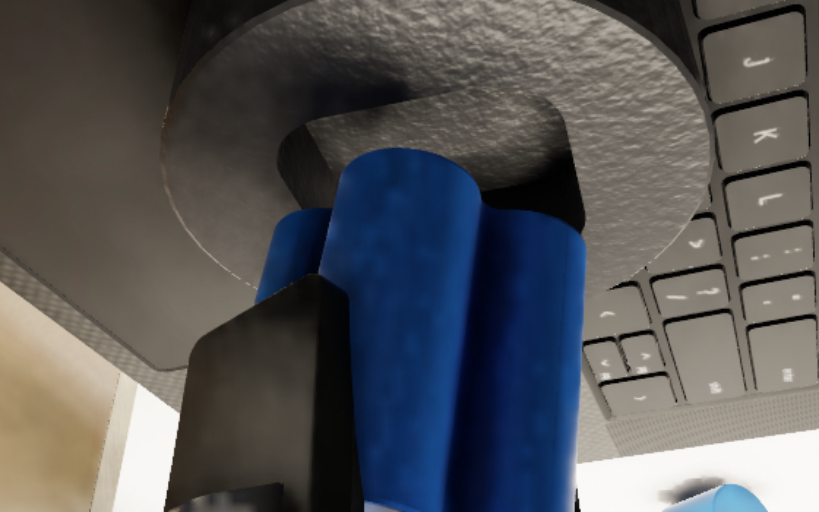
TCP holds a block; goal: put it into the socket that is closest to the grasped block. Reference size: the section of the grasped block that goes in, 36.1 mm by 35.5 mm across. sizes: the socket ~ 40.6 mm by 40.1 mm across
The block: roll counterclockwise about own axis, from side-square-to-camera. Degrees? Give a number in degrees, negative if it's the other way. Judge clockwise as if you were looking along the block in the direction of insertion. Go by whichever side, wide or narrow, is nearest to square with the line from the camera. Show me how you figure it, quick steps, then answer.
Across its leading end, its midline runs from [314, 189] to [525, 292]
Square to the camera, that would run from [297, 224] to [554, 263]
So it's rolled about 31° clockwise
Final answer: -31
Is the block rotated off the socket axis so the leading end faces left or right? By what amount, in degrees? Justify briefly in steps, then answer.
Leading end at [426, 243]
30 mm back along its center line: [393, 458]
If it were straight, that would be at [428, 453]
The difference has a component of 35.6 px left
At about 8.53 px/mm, that's 35.6 / 8.53 = 4.2 mm
Its back end leans asin(4.2 / 30) = 8° that way, so its leading end points right
Final answer: right, 8°
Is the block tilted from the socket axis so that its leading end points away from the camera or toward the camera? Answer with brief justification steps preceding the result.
If it were straight, the block would be seen about 54° from end-on
It's seen about 59° from end-on
Its back end leans 59 - 54 = 5° away from the camera, so its leading end points toward the camera
Final answer: toward
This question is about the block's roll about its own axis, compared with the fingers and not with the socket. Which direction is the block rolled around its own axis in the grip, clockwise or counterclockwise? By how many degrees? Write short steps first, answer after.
Across its leading end, its midline runs from [314, 189] to [525, 292]
Square in the fingers, that would run from [334, 177] to [503, 300]
So it's rolled about 14° counterclockwise
Final answer: counterclockwise, 14°
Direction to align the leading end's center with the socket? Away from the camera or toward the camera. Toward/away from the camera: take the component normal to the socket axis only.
away
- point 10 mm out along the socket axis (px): [439, 251]
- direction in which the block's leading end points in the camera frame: [0.12, -0.83, 0.54]
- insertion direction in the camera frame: [-0.01, -0.80, 0.61]
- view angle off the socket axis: 51°
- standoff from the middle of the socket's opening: 10.9 mm
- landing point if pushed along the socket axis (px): [425, 182]
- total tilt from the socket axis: 9°
